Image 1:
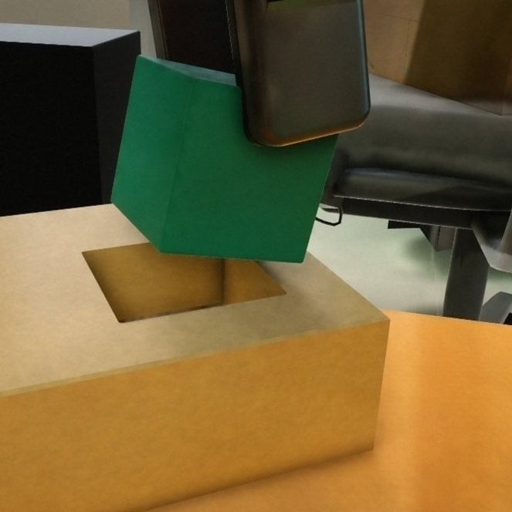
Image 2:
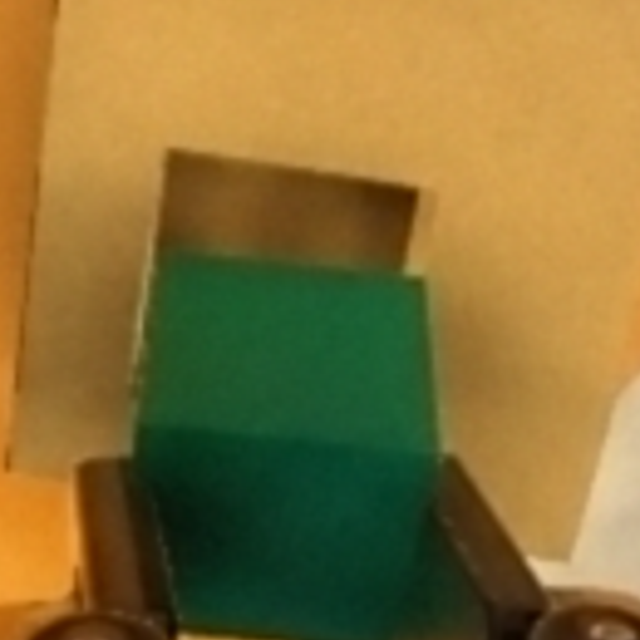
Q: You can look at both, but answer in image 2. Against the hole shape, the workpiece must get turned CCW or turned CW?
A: CW

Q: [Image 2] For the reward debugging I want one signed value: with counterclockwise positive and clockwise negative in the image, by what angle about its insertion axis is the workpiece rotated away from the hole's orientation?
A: 2.8°

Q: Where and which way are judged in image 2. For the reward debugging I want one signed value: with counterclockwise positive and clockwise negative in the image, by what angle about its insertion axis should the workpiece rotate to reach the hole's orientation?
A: -2.8°

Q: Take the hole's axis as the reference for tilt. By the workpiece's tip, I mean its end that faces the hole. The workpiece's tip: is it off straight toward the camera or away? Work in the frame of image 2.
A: Toward, by 14.0°.

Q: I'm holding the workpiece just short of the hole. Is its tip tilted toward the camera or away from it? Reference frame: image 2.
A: Toward the camera.

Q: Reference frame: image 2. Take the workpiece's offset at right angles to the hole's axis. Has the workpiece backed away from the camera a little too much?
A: Yes
